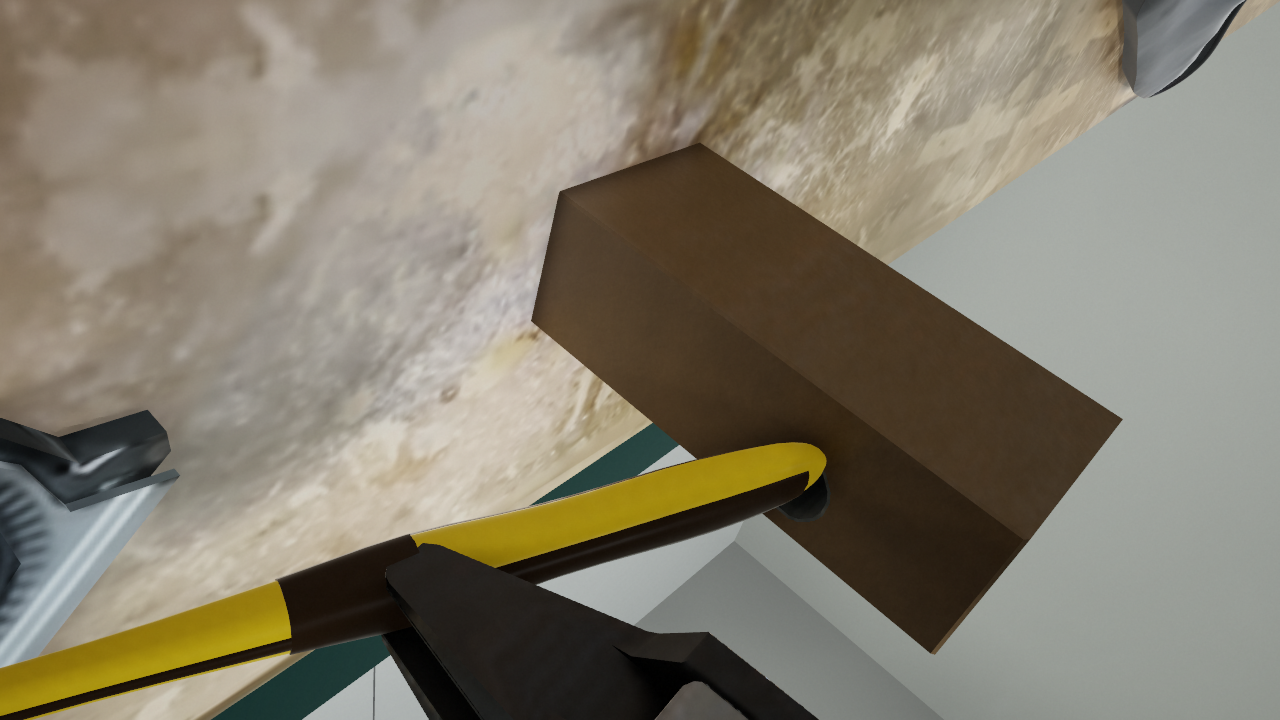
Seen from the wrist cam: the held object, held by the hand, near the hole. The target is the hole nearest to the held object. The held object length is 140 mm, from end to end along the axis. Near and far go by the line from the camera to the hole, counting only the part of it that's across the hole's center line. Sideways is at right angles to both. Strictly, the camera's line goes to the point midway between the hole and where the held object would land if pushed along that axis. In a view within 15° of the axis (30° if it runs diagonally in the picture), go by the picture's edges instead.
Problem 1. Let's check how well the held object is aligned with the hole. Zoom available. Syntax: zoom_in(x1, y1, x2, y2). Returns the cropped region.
zoom_in(550, 240, 970, 660)
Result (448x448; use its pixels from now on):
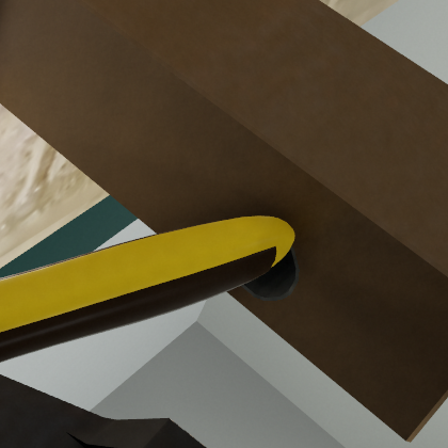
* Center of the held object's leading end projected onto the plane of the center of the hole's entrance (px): x=295, y=230
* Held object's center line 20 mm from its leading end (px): x=176, y=268
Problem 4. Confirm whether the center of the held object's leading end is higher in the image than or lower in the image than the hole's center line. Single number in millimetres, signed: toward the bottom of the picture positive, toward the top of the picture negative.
-0.5
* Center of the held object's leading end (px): x=287, y=236
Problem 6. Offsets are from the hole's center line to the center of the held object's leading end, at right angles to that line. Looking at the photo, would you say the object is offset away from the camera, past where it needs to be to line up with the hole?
No
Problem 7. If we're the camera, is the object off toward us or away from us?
toward us
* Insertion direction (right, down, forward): [0.65, -0.37, 0.66]
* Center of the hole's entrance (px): x=262, y=262
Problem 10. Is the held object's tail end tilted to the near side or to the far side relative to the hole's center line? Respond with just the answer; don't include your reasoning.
Far side
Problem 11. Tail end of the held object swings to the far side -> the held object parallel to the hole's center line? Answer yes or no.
No
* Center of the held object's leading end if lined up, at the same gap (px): x=254, y=268
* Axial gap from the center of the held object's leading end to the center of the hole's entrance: 2.1 mm
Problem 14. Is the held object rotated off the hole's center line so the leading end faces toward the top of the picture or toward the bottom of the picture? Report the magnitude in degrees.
18° down
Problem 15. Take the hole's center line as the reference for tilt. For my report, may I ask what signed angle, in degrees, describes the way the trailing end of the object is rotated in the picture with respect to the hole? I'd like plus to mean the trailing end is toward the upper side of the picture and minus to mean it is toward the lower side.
+18°
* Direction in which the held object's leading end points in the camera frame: [0.84, -0.16, 0.51]
